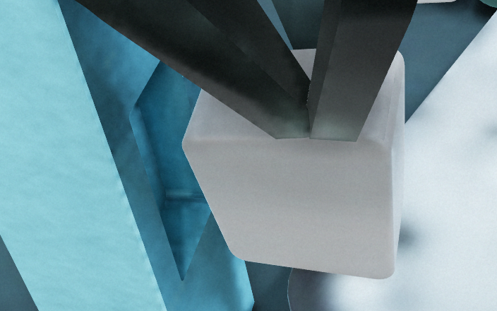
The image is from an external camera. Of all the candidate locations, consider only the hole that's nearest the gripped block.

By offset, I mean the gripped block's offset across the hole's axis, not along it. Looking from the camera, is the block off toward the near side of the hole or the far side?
Far side

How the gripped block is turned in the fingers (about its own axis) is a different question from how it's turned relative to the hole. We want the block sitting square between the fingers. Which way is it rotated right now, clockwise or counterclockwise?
Right now it's rotated counterclockwise, by 9°.

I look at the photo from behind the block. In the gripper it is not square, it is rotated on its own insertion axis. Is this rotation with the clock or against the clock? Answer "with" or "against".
against

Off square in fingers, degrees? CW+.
-9°

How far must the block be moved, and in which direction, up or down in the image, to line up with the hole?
1.2 mm down

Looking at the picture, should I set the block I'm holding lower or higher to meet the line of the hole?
lower

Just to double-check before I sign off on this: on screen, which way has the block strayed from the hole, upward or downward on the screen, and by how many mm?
Upward, 1.2 mm

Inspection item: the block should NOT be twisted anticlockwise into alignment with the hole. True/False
True

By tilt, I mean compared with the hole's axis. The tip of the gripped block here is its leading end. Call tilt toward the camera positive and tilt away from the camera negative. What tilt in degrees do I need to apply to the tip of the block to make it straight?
+2°

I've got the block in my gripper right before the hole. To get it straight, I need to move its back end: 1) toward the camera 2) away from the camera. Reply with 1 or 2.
2

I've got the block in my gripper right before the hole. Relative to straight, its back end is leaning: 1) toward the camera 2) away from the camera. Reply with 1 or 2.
1
